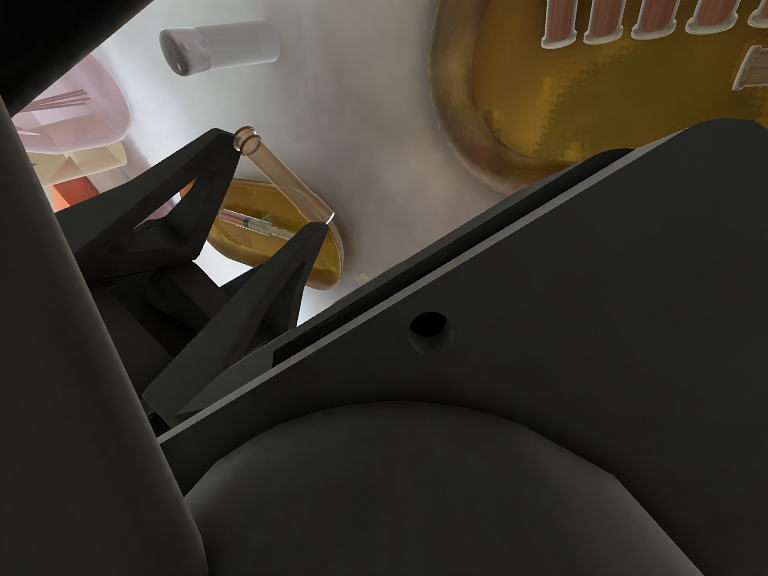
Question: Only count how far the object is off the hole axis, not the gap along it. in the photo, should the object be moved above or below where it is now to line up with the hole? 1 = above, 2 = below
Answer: 1
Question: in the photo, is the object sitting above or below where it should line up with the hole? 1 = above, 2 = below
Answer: 2
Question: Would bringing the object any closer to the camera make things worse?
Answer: No
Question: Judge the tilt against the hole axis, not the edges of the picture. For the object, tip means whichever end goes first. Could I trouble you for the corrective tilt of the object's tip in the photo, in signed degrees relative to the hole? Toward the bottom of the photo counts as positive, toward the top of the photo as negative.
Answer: +16°
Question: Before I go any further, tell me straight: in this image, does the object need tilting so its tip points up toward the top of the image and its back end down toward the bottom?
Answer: No
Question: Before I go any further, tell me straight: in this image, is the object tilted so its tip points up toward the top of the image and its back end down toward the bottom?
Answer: Yes
